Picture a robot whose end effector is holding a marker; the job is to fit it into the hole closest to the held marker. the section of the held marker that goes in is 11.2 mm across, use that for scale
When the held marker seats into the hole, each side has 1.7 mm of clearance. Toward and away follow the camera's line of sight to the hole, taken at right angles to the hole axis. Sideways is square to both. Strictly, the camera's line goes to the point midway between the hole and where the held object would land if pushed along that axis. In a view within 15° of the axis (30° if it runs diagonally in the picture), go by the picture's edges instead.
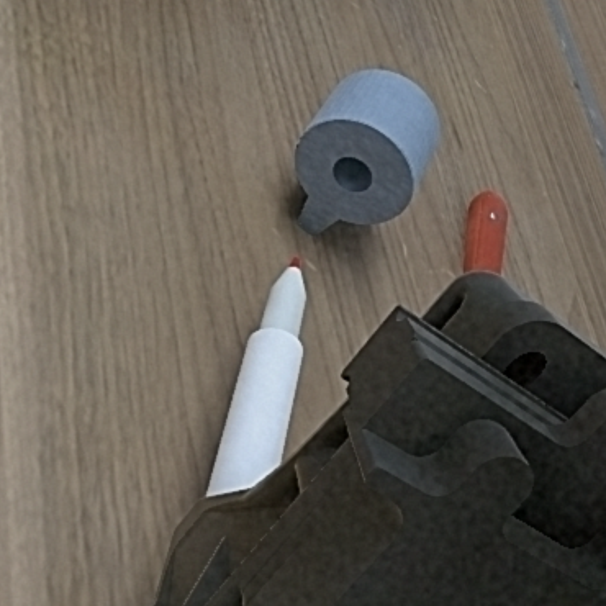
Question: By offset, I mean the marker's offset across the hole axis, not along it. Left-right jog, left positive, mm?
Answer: -2 mm

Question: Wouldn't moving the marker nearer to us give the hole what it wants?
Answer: Yes

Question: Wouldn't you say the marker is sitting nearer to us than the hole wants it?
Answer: No

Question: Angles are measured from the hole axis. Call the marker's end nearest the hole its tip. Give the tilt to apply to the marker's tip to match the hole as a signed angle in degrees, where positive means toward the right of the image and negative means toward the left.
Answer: +12°

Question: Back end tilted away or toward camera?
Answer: toward

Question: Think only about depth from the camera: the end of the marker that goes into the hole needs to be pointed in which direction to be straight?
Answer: Toward the camera

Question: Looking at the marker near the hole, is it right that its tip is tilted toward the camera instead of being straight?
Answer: No
